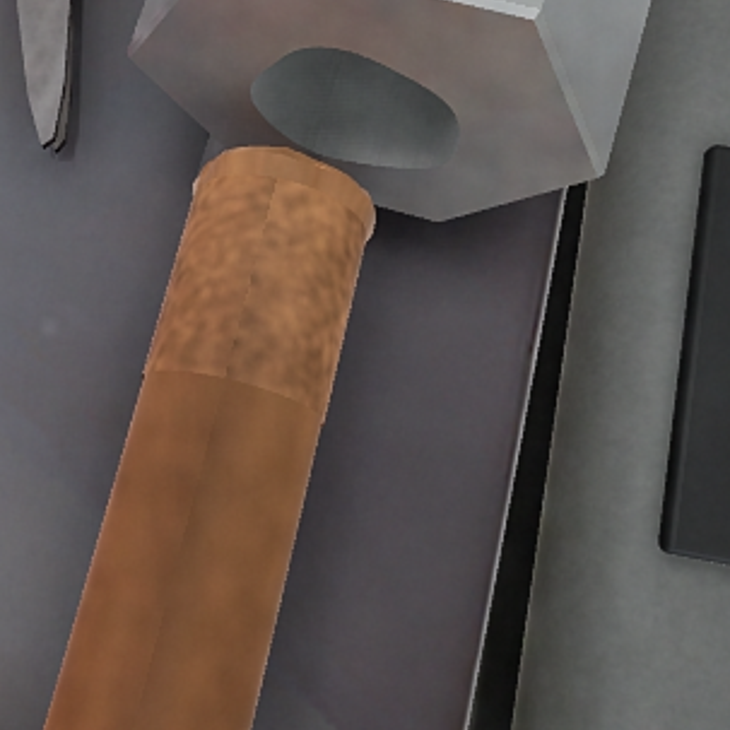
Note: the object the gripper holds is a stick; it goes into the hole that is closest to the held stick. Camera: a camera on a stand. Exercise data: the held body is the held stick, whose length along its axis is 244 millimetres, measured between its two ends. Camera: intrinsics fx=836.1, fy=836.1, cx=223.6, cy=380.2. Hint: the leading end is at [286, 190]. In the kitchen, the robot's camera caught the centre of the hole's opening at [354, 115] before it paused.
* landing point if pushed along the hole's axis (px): [303, 137]
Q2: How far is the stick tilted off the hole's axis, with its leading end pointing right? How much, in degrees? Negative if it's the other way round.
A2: -3
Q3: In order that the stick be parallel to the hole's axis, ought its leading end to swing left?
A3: no
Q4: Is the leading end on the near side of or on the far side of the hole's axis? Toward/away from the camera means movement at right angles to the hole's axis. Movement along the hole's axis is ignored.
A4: far side
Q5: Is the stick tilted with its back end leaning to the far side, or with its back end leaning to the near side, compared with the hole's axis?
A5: near side
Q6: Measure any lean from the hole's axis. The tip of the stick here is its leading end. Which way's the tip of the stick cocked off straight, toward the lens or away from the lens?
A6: Away
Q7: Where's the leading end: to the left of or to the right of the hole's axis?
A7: left
